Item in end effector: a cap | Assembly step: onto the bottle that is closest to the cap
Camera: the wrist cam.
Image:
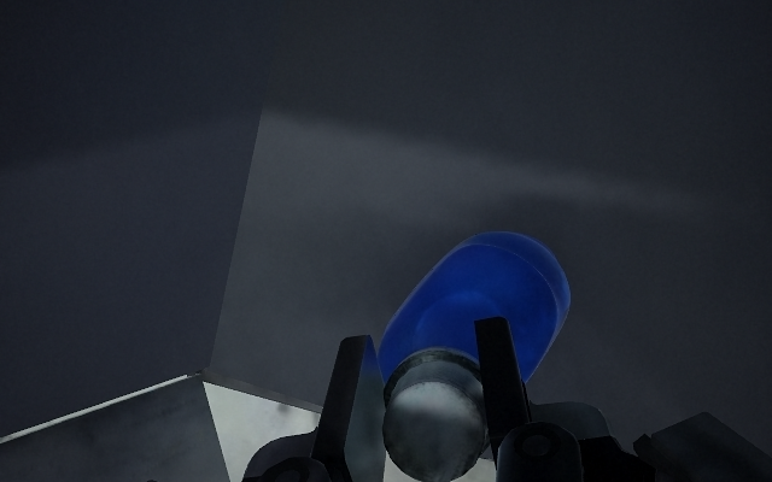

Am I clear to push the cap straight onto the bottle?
No. Tilt the cap's back end 3 degrees left, pivoting on its leading end. Move the cap 7 mm toward the top of the picture. Then push it straight on.
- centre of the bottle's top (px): [451, 357]
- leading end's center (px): [441, 402]
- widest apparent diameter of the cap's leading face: 116 px
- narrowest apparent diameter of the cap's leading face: 112 px
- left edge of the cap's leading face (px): [384, 401]
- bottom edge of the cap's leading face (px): [441, 459]
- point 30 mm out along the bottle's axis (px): [435, 376]
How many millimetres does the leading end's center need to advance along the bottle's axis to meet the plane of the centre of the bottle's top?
Hard to tell from nearly end-on: about 16 to 35 mm. A look from the side would help.
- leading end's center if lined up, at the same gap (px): [440, 370]
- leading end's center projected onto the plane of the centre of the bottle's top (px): [452, 385]
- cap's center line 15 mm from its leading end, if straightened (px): [432, 417]
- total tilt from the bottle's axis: 4 degrees
